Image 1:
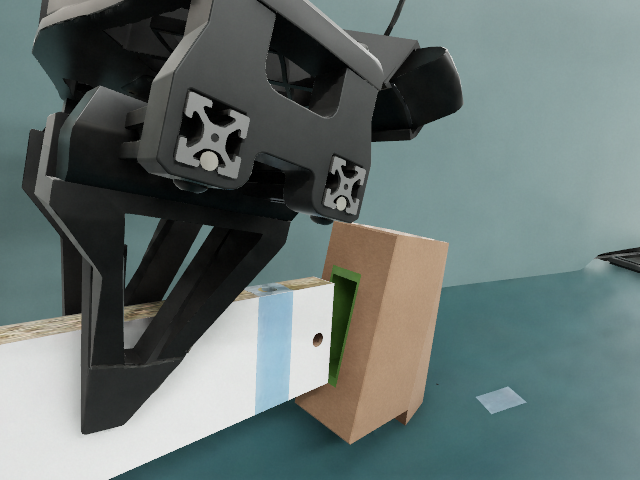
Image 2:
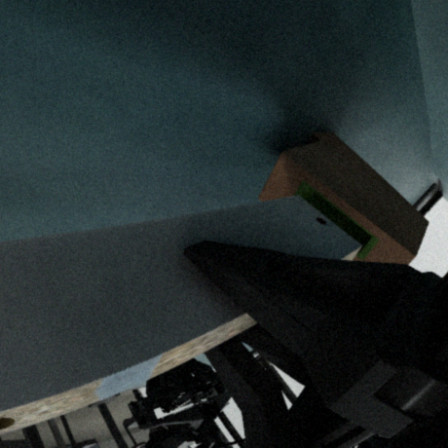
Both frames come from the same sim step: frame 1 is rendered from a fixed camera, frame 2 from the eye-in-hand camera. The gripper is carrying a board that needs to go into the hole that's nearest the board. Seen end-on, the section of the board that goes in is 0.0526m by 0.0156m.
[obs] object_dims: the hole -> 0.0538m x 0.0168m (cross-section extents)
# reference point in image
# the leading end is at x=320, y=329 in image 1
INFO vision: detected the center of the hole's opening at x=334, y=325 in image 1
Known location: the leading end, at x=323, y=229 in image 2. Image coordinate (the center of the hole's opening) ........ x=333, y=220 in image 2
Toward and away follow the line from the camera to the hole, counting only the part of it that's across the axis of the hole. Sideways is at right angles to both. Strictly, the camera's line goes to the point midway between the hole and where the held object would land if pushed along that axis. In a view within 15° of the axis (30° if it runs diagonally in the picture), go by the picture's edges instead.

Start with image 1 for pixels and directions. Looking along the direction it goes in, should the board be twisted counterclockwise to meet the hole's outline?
No.
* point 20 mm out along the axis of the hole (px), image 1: x=309, y=329
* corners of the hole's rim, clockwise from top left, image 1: x=333, y=273, x=357, y=282, x=335, y=378, x=313, y=364
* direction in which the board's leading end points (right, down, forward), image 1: [0.74, -0.05, 0.67]
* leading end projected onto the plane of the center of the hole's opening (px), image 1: x=336, y=326
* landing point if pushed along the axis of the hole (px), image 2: x=331, y=222
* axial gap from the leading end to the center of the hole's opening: 13.2 mm
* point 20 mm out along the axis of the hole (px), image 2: x=320, y=231
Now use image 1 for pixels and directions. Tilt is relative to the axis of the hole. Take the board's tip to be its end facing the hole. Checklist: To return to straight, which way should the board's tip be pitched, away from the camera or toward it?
The tip should be pitched 8° away from the camera.
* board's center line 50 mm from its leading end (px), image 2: x=274, y=247
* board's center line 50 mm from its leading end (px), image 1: x=233, y=354
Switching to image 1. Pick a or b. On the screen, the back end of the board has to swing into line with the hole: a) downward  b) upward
b
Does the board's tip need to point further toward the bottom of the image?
Yes
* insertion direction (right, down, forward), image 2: [0.51, -0.19, 0.84]
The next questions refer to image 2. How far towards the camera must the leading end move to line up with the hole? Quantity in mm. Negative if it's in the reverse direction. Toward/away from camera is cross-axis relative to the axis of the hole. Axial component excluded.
1.6
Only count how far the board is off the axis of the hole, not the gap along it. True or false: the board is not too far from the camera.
False
